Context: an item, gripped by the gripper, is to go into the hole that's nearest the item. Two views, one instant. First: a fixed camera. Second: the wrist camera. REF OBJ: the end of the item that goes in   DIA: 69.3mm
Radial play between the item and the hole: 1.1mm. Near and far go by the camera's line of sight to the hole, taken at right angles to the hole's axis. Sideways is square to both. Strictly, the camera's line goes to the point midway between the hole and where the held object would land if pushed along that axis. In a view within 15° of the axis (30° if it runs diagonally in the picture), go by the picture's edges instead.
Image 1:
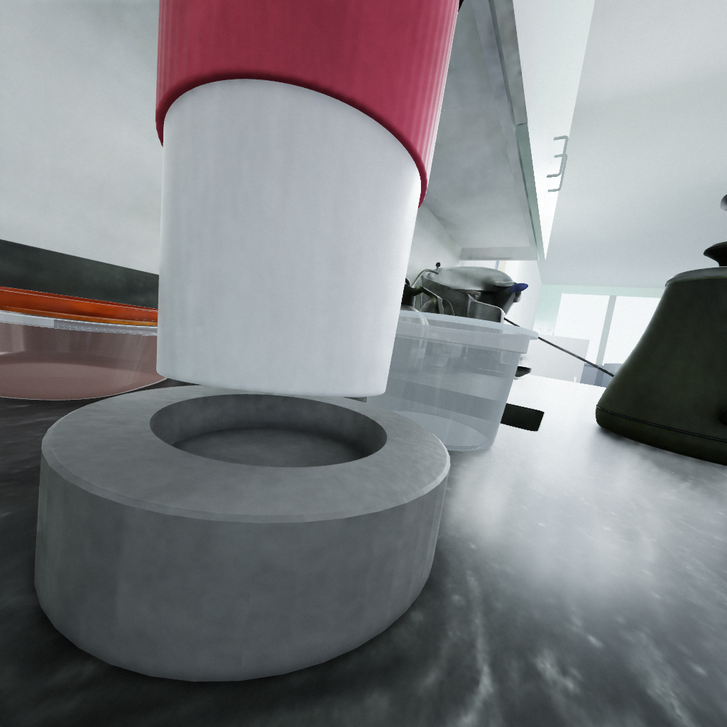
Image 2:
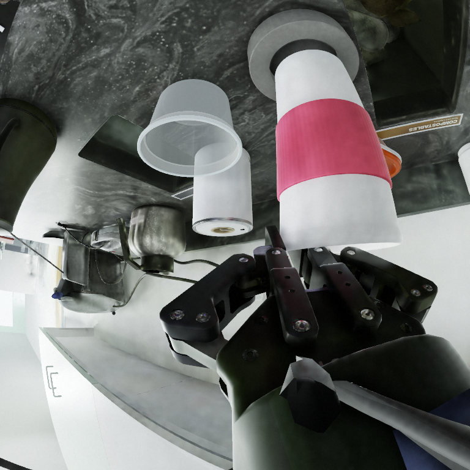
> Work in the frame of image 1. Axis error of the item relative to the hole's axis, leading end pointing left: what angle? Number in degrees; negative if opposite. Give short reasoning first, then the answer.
Leading end at [280, 381]
50 mm back along its center line: [297, 227]
If it were straight, that would be at [300, 222]
The difference has a component of 2.7 px left
At about 3.29 px/mm, that's 2.7 / 3.29 = 0.8 mm
Its rear end leans asin(0.8 / 50) = 1° that way, so its leading end points right
Final answer: -1
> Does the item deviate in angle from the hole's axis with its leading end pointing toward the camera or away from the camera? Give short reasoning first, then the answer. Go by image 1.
Leading end at [280, 381]
50 mm back along its center line: [297, 227]
If it were straight, that would be at [300, 222]
The difference has a component of 4.7 px away from the camera
At about 0.97 px/mm, that's 4.7 / 0.97 = 4.8 mm
Its rear end leans asin(4.8 / 50) = 6° that way, so its leading end points toward the camera
Final answer: toward
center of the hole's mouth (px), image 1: [280, 419]
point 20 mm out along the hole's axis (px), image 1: [287, 360]
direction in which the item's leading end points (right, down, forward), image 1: [-0.11, 0.99, 0.00]
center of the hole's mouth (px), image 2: [305, 68]
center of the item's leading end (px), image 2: [310, 75]
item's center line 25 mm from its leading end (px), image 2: [315, 94]
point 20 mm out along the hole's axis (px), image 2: [310, 80]
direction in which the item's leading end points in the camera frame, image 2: [-0.02, -0.99, 0.15]
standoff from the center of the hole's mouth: 12.9 mm
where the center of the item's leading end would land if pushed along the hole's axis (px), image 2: [307, 68]
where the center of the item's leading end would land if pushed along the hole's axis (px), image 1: [275, 420]
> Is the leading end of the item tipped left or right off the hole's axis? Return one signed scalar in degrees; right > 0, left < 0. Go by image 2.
3
